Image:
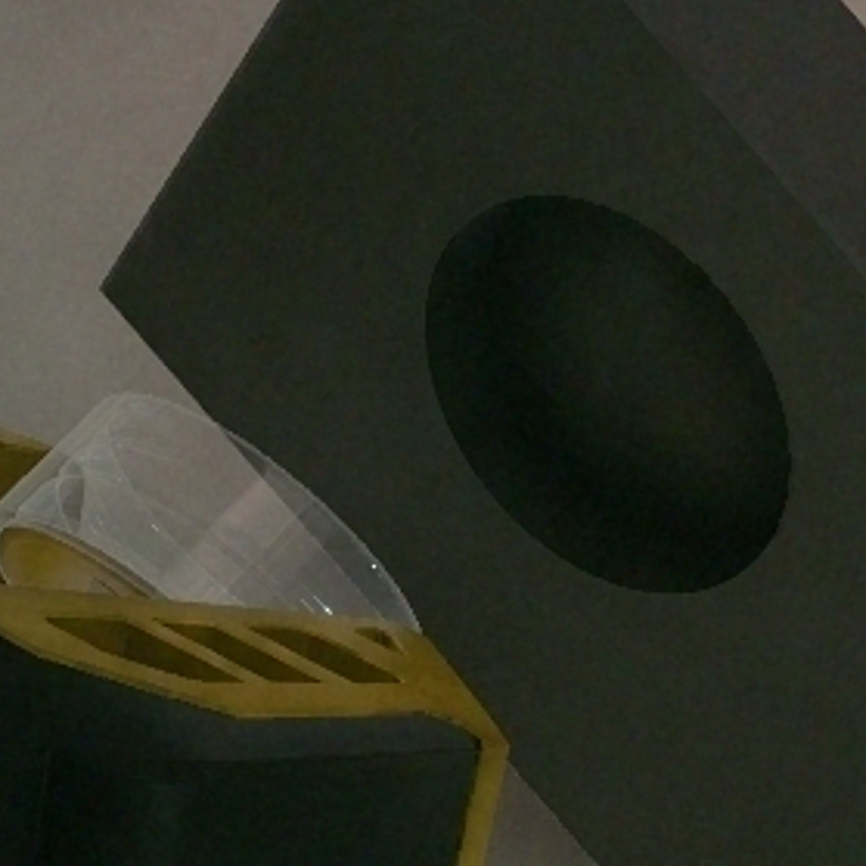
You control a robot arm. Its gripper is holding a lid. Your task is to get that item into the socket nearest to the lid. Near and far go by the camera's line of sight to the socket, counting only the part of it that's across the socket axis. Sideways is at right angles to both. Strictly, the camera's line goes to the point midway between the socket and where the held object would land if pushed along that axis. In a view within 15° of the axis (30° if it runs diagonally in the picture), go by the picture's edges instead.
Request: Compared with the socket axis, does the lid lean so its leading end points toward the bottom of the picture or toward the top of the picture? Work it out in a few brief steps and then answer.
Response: Leading end at (261, 543)
10 mm back along its center line: (187, 623)
If it were straight, that would be at (181, 599)
The difference has a component of 21.8 px toward the bottom of the picture
At about 11.14 px/mm, that's 21.8 / 11.14 = 2.0 mm
Its rear end leans asin(2.0 / 10) = 12° that way, so its leading end points toward the top of the picture
Answer: up
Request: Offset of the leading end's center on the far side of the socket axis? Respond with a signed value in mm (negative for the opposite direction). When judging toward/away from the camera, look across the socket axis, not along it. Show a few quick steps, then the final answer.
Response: Leading end at (261, 543), socket at (599, 402)
Gap along the axis ≈ 16.0 mm
Pushed straight in, it lands at (375, 463)
Its miss has a component of 214.9 px to the far side
Scale that way ≈ 6.89 px/mm
Offset = 214.9 / 6.89 = 31.2 mm
Answer: 31.2
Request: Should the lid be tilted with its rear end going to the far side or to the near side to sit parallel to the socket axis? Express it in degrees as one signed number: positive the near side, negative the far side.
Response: 15
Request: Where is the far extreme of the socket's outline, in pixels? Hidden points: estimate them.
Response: (482, 484)
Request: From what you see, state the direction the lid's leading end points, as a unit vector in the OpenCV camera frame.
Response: [0.52, -0.67, 0.53]
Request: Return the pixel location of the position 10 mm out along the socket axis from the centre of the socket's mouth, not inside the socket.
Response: (531, 454)
